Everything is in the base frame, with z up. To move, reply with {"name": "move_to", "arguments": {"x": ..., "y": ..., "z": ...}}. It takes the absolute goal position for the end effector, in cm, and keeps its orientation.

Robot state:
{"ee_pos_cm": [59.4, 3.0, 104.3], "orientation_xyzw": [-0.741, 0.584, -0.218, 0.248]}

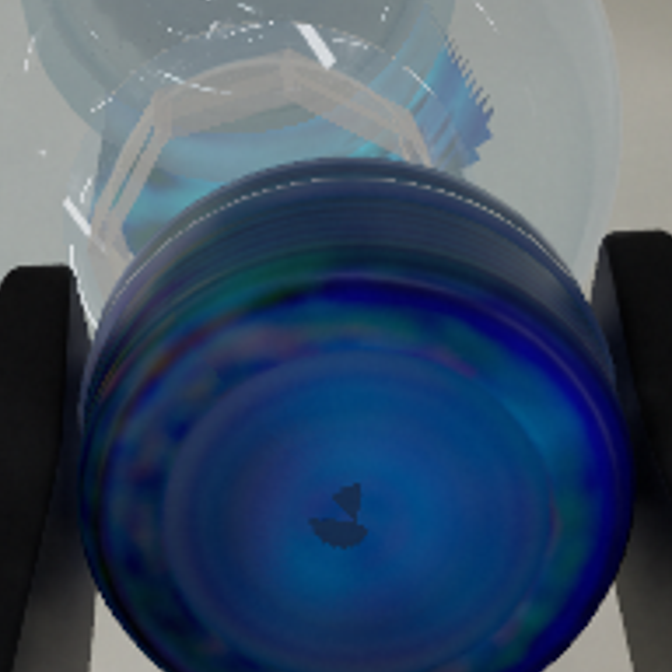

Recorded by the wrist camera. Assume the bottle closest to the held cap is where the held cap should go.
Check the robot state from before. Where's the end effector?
[59.4, 3.0, 104.3]
